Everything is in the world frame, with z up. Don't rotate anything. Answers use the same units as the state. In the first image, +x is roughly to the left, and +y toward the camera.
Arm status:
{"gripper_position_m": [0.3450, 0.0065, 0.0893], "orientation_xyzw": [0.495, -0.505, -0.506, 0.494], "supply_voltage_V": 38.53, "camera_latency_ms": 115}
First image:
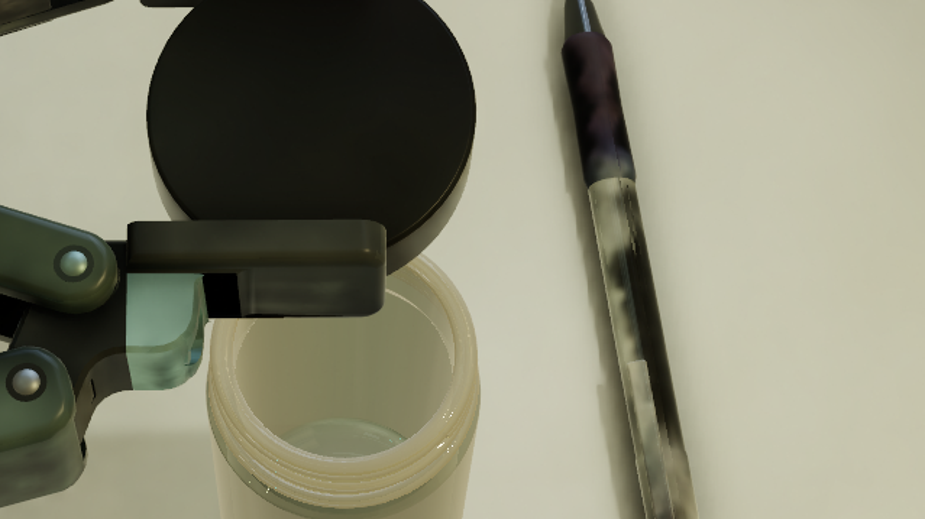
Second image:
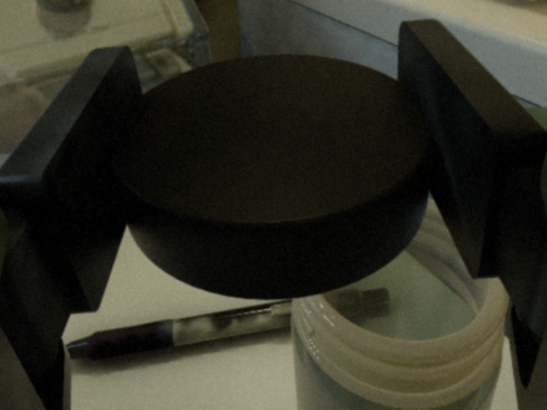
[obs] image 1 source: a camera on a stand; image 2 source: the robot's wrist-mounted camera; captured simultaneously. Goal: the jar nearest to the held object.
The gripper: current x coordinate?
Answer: 0.3450
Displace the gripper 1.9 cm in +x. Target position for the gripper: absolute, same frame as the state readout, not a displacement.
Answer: [0.3640, 0.0065, 0.0893]
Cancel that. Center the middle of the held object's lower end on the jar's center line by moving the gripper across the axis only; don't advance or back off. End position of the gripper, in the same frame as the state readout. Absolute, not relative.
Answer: [0.3408, 0.0309, 0.0893]
